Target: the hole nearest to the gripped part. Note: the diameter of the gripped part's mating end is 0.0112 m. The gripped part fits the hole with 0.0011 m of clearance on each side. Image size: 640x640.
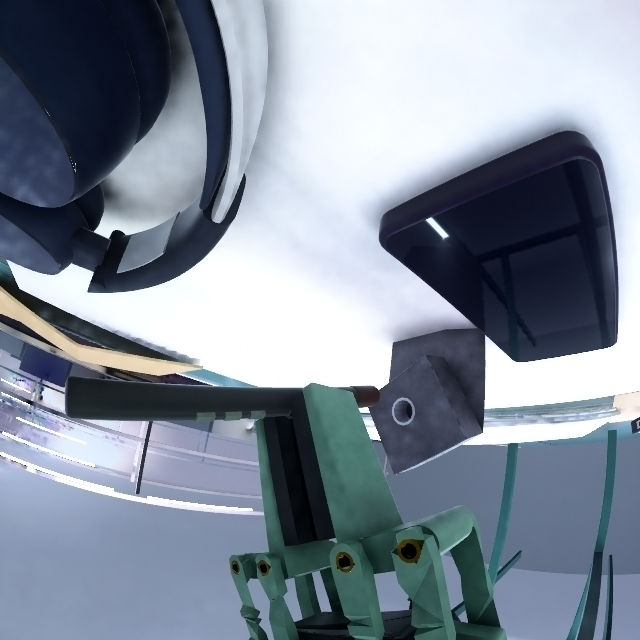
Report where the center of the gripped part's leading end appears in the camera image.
(372, 395)

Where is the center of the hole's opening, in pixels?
(403, 411)

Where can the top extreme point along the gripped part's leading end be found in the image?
(371, 385)

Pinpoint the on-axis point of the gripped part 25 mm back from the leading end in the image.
(343, 398)

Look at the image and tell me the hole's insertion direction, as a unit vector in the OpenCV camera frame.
[0.77, 0.16, 0.62]

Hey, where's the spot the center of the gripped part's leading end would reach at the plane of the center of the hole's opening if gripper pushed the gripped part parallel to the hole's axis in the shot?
(402, 395)

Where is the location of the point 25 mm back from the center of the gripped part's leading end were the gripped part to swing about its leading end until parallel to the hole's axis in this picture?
(336, 396)

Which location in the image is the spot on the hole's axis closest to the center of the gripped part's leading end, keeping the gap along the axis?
(372, 414)

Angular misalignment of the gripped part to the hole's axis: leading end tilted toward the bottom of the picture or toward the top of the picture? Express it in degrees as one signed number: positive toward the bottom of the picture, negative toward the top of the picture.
-3

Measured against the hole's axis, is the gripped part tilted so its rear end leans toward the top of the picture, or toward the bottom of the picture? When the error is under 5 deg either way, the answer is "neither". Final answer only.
neither

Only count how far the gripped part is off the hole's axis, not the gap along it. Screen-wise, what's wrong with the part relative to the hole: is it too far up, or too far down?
It's too far up on the screen.

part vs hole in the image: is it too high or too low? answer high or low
high

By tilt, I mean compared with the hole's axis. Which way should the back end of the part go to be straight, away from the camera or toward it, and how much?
Away from the camera, 10 degrees.

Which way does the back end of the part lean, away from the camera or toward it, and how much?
Toward the camera, 10 degrees.
